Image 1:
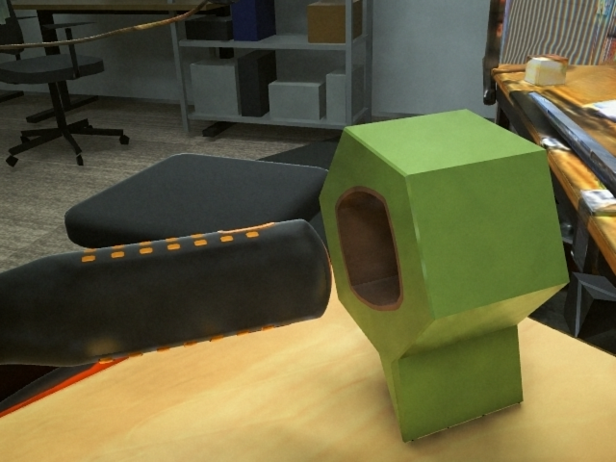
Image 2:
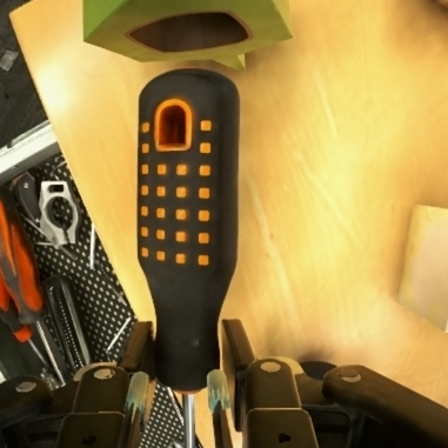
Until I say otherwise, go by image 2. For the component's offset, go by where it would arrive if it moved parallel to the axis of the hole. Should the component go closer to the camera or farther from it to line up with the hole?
Closer
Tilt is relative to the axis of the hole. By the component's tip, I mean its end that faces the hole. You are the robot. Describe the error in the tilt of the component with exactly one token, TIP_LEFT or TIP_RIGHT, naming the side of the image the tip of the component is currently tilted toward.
TIP_RIGHT
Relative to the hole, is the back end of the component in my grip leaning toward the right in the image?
No
